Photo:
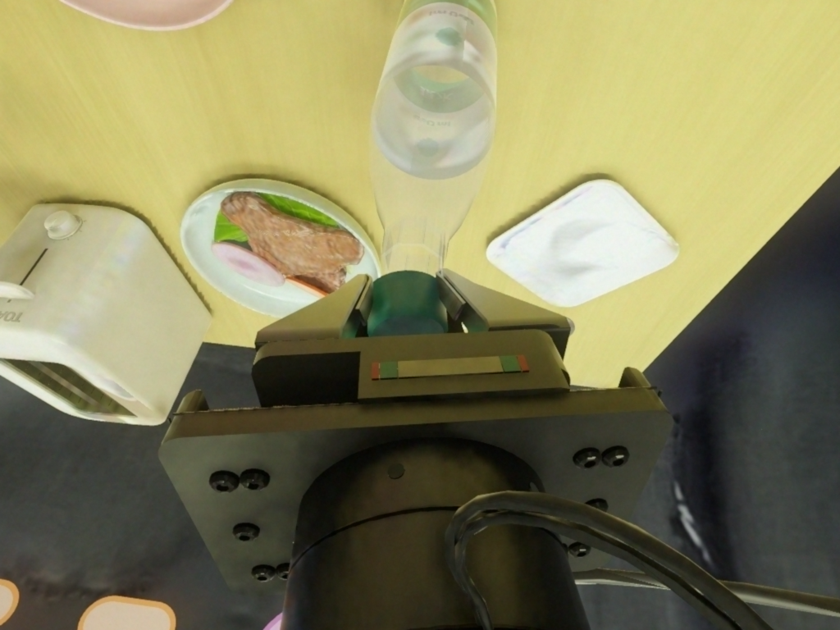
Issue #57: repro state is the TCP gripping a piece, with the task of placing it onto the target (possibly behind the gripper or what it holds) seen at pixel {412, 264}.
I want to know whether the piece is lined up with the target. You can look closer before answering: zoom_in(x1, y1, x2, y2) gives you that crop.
zoom_in(380, 190, 520, 330)
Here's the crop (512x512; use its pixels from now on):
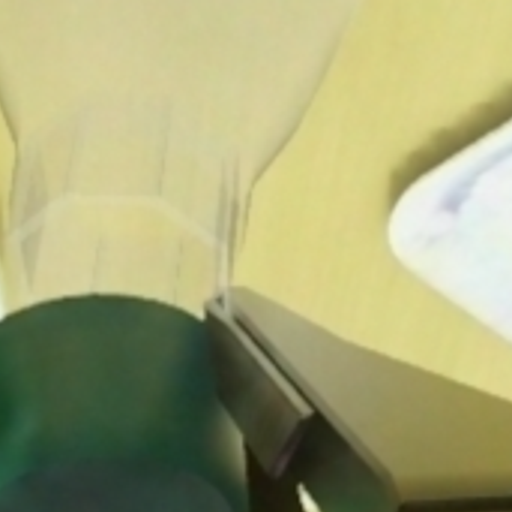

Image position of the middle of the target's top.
(120, 272)

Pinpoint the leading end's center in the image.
(96, 390)

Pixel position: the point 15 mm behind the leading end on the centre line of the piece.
(101, 504)

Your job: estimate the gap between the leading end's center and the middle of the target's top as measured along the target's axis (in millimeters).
7.8 mm

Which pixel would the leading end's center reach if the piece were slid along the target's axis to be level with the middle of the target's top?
(105, 335)

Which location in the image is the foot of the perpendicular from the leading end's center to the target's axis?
(111, 329)

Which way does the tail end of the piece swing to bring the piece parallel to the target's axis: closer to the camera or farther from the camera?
Farther

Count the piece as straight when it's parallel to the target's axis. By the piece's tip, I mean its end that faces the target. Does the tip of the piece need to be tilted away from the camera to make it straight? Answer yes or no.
no

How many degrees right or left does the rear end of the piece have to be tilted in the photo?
9° left.

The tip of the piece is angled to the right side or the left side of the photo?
It is angled to the left side.

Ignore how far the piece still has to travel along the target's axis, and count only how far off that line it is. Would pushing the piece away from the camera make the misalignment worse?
Yes

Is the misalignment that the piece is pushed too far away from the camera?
Yes
